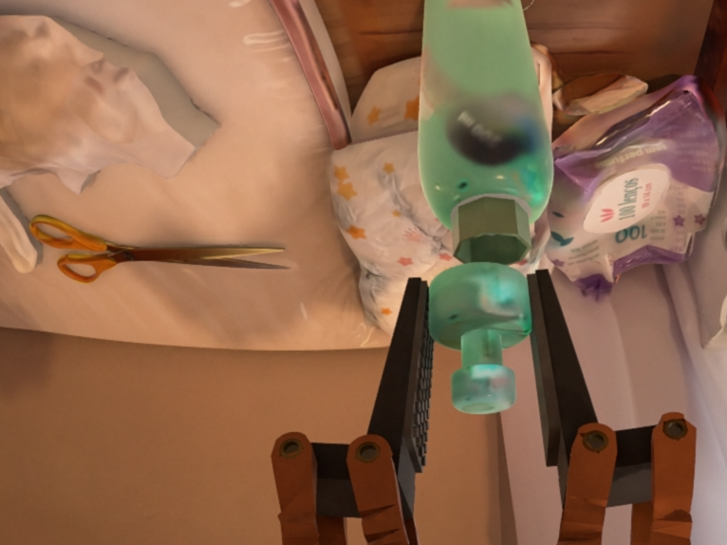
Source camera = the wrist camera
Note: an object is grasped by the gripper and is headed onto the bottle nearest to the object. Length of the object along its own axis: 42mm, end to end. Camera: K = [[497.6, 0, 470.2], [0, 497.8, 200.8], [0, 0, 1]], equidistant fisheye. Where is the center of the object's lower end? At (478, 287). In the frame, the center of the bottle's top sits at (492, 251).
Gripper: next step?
Tilt the object's back end 4° farther from the camera, pivoting on its leading end. Move the object 0.005 m right and 0.002 m farther from the camera. Then guide it straight on.
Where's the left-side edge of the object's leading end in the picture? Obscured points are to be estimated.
(429, 289)
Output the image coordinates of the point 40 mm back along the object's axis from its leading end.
(484, 401)
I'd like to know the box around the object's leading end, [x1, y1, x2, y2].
[429, 261, 528, 309]
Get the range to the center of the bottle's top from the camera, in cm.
17.7 cm
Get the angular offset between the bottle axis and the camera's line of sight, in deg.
61°
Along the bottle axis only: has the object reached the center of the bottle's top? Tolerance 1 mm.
no
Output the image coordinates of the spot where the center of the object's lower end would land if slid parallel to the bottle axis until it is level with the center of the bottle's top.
(476, 250)
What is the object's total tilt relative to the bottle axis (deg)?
4°
